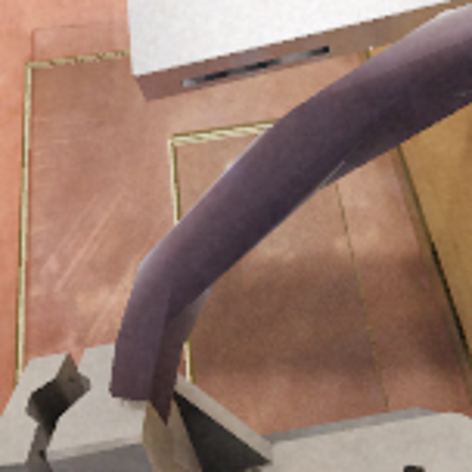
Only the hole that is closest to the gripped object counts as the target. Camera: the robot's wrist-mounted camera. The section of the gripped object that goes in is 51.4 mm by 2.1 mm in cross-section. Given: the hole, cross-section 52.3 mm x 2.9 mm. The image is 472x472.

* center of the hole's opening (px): x=255, y=66
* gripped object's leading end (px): x=245, y=124
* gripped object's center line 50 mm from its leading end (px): x=265, y=256
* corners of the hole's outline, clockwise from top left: x=180, y=81, x=328, y=45, x=329, y=52, x=183, y=87
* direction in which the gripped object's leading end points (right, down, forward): [-0.15, -0.92, 0.37]
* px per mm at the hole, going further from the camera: 2.3
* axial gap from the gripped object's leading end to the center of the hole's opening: 0.0224 m
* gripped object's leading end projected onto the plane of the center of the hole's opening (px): x=237, y=74
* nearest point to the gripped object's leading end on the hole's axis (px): x=264, y=116
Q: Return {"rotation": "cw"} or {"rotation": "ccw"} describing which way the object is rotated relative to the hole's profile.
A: {"rotation": "cw"}
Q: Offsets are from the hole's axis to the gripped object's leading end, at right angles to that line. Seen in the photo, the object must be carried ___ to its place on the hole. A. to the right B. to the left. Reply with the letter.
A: A
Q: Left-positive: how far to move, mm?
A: -6.6 mm
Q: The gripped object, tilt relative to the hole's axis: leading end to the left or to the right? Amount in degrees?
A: right, 1°
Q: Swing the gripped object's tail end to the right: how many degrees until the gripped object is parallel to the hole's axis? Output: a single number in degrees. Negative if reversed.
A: 1
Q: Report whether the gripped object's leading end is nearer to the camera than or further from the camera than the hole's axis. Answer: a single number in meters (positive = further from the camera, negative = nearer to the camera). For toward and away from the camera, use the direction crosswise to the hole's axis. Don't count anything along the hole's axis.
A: 0.0018
